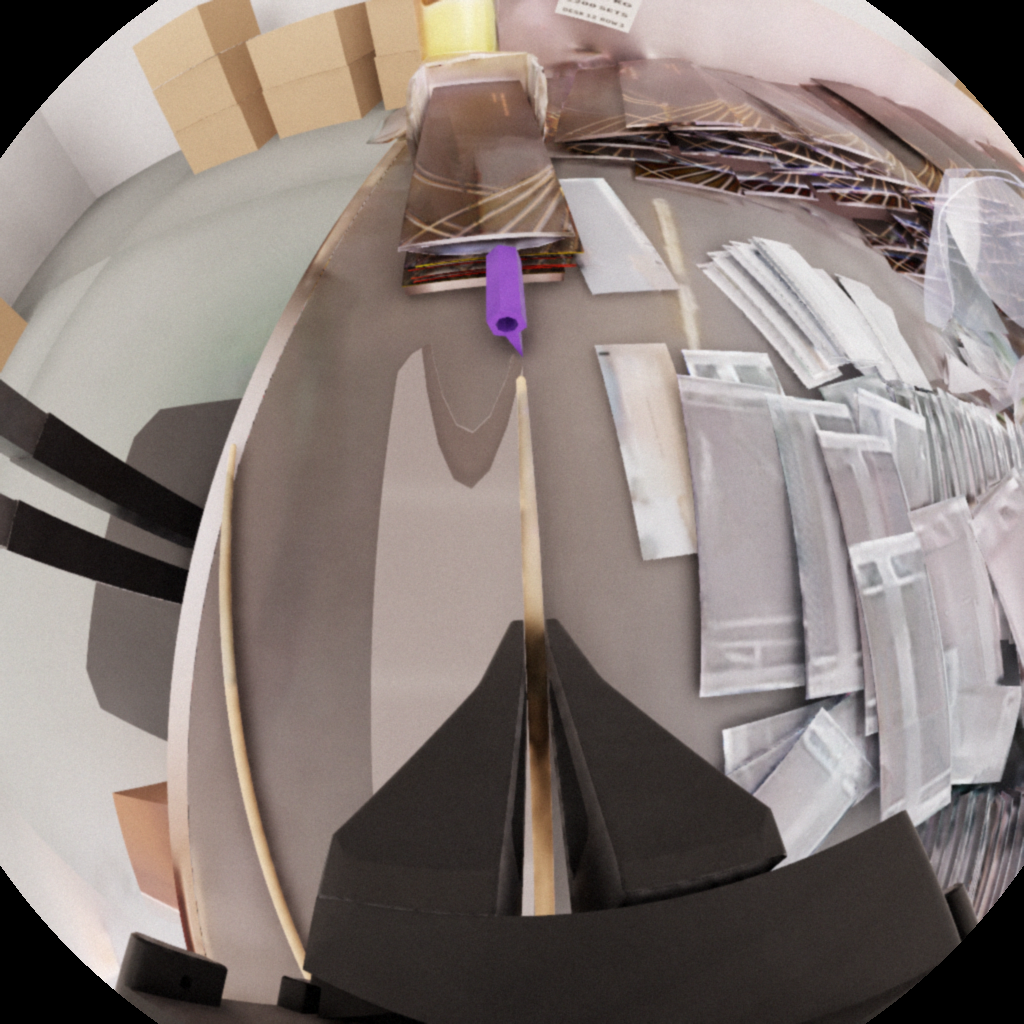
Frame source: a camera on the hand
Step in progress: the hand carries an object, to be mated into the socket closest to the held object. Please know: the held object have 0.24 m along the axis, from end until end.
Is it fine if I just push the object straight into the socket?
No. Swing the object's tail end 5° away from the camera, pivoting on its leading end. Move the object 4 mm left and 2 mm away from the camera. Then guide it straight in.
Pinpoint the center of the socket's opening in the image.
[507, 324]
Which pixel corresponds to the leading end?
[520, 377]
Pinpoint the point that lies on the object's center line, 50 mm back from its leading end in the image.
[528, 509]
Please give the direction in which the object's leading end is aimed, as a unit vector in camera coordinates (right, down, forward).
[-0.03, -0.91, 0.41]
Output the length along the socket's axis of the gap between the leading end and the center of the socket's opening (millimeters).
28 mm
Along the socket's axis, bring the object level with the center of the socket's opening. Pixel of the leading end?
[517, 321]
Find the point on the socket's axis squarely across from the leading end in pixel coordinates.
[509, 381]
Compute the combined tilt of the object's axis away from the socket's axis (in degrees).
5°
